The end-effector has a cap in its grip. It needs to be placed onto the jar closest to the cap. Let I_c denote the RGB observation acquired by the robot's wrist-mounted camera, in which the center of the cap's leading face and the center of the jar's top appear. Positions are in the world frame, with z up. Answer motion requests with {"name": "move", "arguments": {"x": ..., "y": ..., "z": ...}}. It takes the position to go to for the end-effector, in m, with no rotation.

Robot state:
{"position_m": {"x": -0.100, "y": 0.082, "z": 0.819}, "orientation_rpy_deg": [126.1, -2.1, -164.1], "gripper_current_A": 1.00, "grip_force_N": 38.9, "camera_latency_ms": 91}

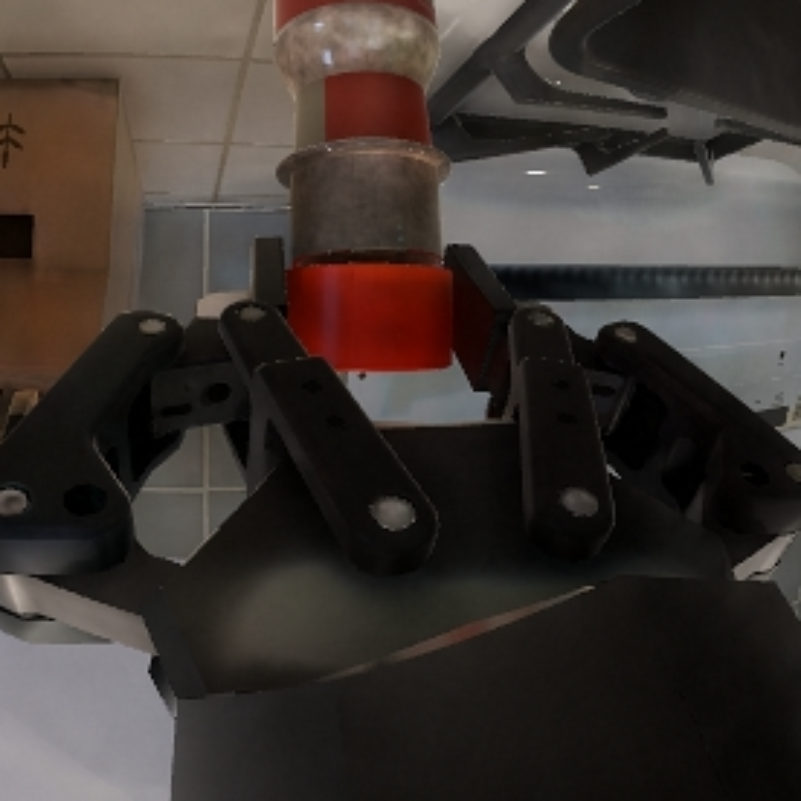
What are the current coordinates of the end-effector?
{"x": -0.100, "y": 0.082, "z": 0.819}

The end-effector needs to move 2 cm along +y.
{"name": "move", "arguments": {"x": -0.100, "y": 0.102, "z": 0.819}}
